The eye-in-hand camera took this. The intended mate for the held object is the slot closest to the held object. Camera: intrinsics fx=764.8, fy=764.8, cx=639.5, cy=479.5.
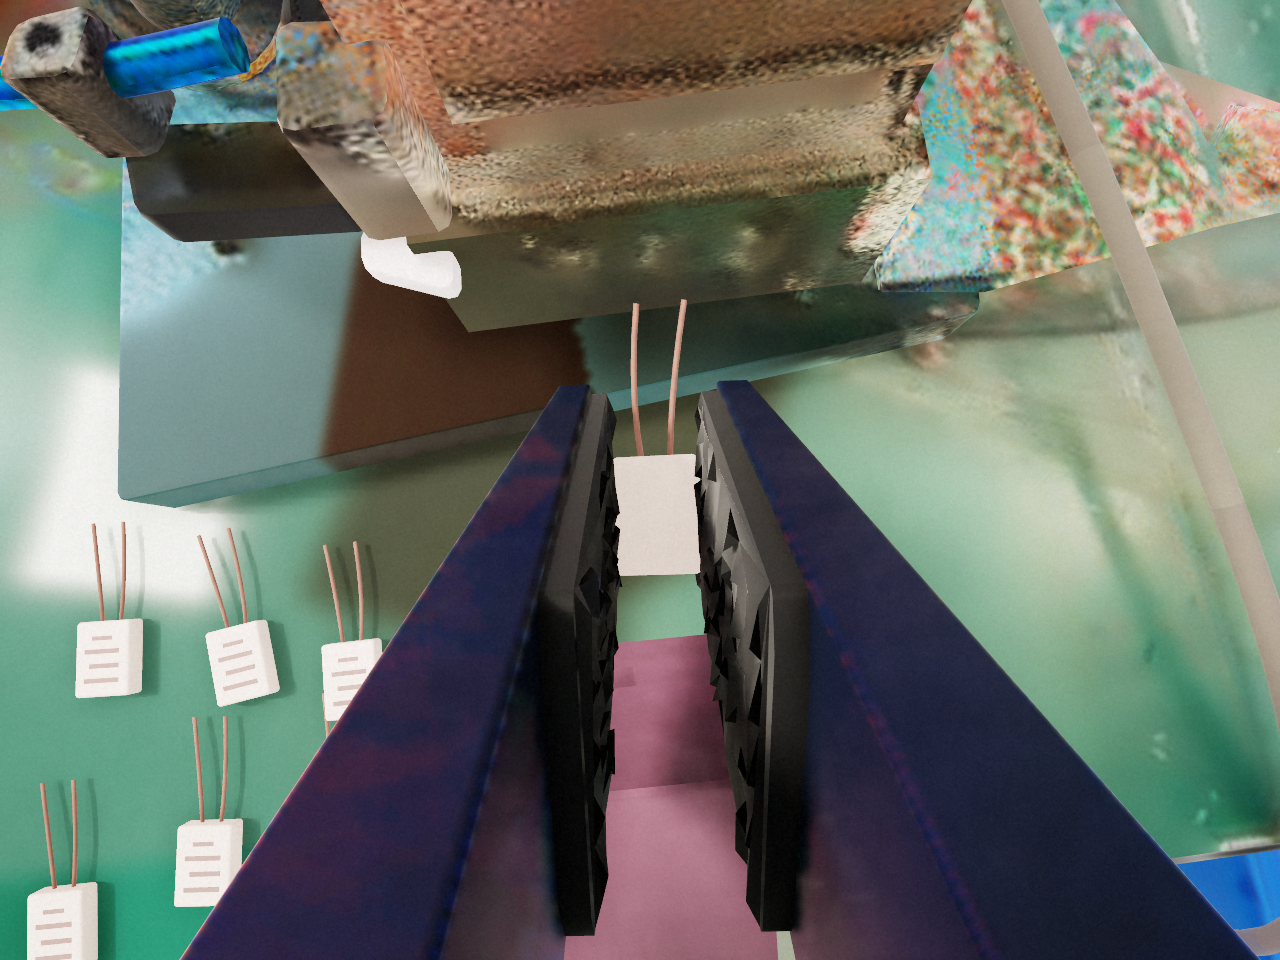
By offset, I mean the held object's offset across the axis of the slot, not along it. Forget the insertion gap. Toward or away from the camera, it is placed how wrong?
Too much toward the camera

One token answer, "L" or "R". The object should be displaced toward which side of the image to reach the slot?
L

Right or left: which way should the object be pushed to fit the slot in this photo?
It should be pushed to the left.

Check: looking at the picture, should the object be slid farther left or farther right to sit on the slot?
Farther left

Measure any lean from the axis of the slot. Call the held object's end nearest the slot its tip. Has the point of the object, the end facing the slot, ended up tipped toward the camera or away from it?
Toward the camera

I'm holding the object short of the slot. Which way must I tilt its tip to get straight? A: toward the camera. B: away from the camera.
B

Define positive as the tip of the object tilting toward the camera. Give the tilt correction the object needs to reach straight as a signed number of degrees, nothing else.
-18.3

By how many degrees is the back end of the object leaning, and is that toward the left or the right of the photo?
4.4°, toward the right.
